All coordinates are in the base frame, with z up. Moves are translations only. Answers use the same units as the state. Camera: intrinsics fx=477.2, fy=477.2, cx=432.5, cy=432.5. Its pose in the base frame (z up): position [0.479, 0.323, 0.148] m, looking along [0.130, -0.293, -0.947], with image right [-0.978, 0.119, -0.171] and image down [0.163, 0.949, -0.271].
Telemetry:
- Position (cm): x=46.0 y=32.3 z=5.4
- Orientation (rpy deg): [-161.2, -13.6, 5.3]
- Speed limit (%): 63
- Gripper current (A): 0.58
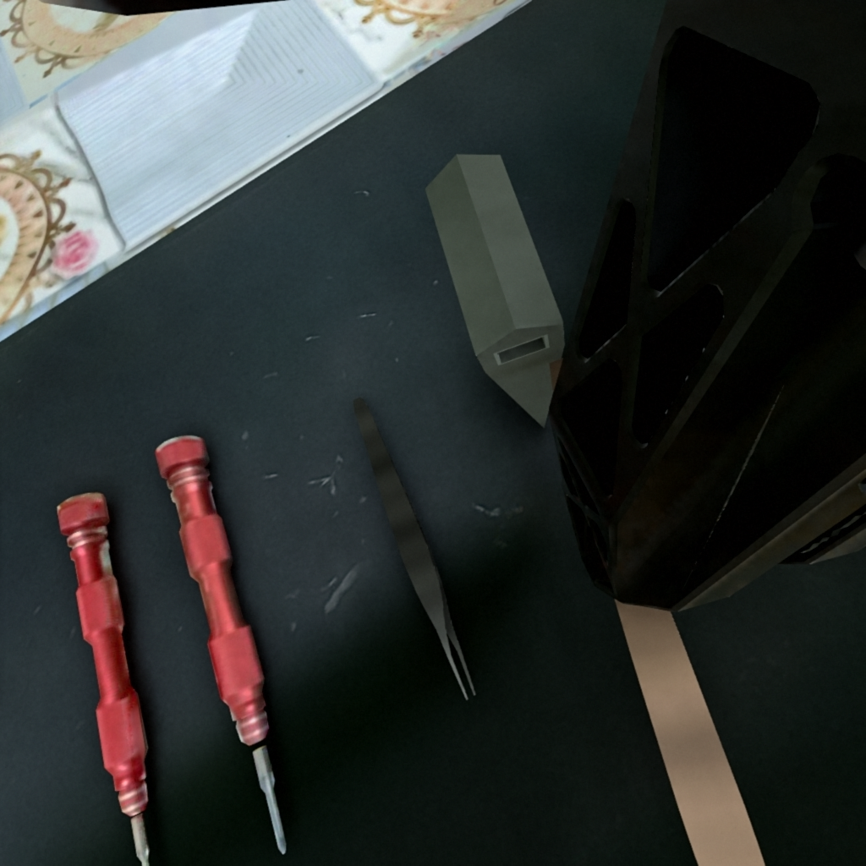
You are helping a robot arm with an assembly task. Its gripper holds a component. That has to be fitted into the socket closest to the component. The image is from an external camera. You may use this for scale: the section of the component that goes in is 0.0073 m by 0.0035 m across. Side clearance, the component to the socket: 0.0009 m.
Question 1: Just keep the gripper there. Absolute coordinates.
x=46.0 y=32.3 z=5.4

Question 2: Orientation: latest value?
[-161.2, -13.6, 5.3]
